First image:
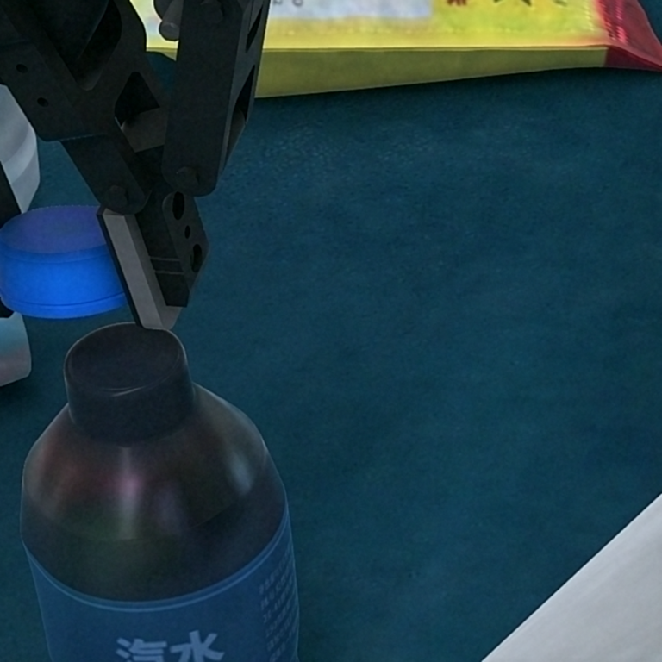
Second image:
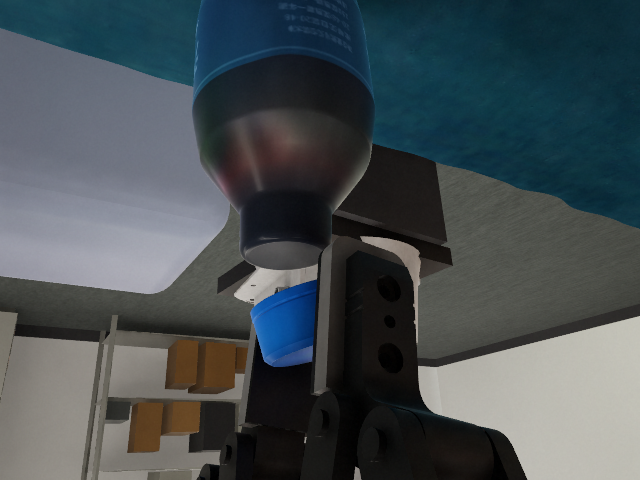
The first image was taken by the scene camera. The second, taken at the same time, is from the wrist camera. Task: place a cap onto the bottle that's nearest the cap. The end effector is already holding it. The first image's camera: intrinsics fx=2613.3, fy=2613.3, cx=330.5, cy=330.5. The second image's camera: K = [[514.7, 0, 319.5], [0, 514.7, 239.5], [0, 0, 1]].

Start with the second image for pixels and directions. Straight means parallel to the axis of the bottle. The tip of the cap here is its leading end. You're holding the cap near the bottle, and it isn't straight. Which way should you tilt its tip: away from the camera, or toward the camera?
away
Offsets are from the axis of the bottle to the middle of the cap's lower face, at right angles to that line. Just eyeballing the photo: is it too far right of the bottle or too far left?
It's too far right.
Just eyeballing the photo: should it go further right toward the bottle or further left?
It should go further left.
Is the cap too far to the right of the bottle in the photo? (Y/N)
Y
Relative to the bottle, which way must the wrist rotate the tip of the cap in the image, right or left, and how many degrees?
Right, 13 degrees
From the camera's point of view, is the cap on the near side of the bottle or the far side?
The near side.
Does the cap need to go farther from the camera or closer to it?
Farther from the camera, by 7.6 mm.
